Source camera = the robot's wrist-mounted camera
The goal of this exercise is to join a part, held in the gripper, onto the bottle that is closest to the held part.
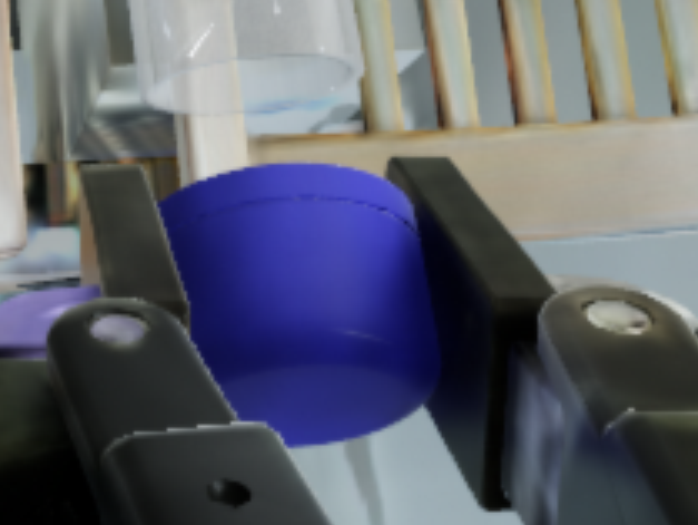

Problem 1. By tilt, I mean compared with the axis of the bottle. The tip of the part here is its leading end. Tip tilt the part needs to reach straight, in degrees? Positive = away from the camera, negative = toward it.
-17°
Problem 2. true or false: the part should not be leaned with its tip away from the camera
true
